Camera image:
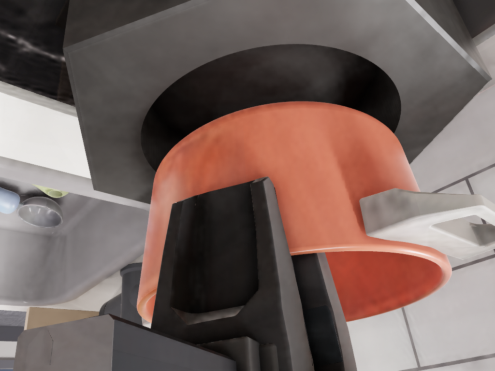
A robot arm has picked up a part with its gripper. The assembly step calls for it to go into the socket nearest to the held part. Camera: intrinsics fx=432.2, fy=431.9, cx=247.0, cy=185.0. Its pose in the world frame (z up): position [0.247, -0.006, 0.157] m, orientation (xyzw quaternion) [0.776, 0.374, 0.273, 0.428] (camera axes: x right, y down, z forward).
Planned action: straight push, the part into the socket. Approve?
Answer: No. Shift the part 5.8 mm toward the viewer. Then guide it straight in.
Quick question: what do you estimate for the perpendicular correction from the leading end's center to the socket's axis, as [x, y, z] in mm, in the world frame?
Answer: [-5.2, 2.6, 0.0]
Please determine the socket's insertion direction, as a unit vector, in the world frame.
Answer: [0.00, 0.00, -1.00]
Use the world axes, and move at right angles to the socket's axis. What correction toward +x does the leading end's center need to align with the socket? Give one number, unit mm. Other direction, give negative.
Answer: -5.2
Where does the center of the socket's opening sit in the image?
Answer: [271, 142]
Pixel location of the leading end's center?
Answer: [276, 173]
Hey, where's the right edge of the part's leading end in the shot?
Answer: [392, 156]
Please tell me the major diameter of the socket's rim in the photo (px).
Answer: 262
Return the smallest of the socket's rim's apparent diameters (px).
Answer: 152
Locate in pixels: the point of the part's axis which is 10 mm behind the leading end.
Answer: [279, 200]
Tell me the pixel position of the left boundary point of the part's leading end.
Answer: [164, 189]
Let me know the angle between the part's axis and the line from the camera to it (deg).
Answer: 60.0
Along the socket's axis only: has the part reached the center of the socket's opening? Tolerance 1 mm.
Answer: no
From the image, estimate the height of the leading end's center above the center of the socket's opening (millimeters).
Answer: 8.6
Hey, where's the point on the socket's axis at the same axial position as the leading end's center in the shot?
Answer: [274, 164]
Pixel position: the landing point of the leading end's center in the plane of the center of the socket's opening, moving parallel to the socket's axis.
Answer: [272, 151]
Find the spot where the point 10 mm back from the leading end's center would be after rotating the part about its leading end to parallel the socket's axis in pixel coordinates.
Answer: [280, 200]
